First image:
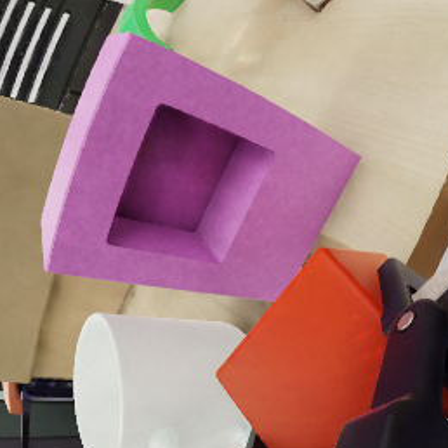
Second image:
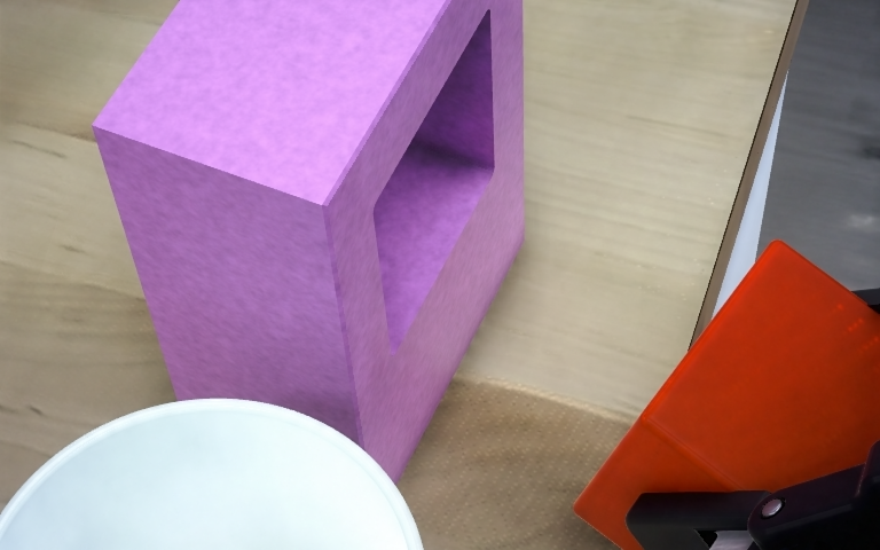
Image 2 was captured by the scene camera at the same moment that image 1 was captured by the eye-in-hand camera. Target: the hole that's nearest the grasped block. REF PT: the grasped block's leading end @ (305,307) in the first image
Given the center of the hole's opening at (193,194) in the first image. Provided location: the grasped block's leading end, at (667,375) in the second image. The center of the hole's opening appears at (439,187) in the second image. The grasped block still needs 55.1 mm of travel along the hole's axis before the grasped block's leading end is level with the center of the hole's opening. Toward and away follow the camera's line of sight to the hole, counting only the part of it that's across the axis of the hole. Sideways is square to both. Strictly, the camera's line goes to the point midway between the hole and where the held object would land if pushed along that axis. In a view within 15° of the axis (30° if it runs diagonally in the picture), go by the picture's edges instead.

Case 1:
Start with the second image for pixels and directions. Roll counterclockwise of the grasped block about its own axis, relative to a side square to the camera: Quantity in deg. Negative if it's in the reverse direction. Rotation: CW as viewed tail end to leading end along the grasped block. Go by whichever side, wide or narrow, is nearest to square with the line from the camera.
-31
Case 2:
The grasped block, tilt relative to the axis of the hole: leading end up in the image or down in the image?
Up
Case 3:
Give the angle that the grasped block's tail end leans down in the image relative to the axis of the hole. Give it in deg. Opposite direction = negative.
17
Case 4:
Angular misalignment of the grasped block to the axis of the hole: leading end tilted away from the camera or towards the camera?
Towards
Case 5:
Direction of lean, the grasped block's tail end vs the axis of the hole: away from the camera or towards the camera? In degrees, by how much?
Away, 7°
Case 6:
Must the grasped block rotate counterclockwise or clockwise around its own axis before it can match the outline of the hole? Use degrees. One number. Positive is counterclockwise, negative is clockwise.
1
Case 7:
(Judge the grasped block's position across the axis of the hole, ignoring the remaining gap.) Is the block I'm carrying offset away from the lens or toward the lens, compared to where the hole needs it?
It's offset away from the lens.
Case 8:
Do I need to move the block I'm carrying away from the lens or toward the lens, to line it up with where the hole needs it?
I need to move it toward the lens.
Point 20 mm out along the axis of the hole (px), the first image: (214,215)
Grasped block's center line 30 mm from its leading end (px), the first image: (367,377)
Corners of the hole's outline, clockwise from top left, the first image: (159,101), (276,153), (221,265), (103,243)
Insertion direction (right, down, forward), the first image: [-0.54, -0.53, 0.66]
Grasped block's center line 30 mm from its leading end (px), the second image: (788,464)
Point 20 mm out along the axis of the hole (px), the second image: (529,218)
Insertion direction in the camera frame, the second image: [-0.91, -0.32, 0.27]
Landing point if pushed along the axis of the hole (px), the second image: (423,288)
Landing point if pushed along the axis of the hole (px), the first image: (228,230)
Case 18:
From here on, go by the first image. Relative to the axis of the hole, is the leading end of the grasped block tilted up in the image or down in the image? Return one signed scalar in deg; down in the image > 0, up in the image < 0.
-4
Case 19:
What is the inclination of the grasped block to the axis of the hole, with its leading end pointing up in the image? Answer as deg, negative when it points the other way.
4
